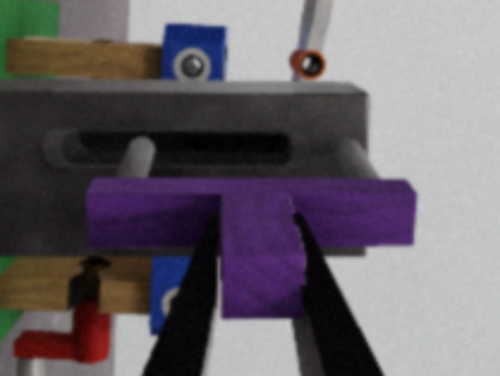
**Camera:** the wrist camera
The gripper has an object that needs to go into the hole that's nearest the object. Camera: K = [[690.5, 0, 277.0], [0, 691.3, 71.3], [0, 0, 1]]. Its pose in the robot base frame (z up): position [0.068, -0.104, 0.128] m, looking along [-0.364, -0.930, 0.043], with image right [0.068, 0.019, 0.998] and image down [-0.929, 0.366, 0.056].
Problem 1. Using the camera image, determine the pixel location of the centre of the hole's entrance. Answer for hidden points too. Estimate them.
(178, 148)
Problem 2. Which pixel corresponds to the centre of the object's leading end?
(245, 142)
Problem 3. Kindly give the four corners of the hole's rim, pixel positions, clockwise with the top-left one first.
(61, 131), (293, 132), (292, 165), (61, 164)
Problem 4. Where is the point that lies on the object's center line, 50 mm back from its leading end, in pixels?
(254, 214)
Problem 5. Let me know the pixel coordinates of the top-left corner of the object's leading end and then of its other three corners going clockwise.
(137, 135), (350, 137), (349, 148), (137, 147)
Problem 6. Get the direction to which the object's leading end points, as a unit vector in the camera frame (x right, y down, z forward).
[-0.08, -0.21, 0.98]
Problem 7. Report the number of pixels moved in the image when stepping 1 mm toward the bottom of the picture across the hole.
3.5
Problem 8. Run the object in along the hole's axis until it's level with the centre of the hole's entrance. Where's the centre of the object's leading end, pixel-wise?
(245, 140)
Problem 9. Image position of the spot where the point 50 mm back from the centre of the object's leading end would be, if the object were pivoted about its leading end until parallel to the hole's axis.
(243, 183)
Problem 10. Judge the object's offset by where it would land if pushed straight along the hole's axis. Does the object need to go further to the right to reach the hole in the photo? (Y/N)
N
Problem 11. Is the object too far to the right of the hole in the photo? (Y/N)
Y
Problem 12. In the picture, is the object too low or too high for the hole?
It's too high in the picture.
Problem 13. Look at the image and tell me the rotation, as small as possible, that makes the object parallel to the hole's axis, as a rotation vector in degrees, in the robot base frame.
[-3, 1, -8]
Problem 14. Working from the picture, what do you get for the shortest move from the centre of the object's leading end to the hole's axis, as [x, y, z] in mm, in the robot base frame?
[-3.1, 1.0, -18.9]
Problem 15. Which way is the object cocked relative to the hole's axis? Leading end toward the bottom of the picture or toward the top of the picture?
Up
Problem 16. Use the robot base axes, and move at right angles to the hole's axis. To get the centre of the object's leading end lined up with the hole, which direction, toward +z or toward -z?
-z
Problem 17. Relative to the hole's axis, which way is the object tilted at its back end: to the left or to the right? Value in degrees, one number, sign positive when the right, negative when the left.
3
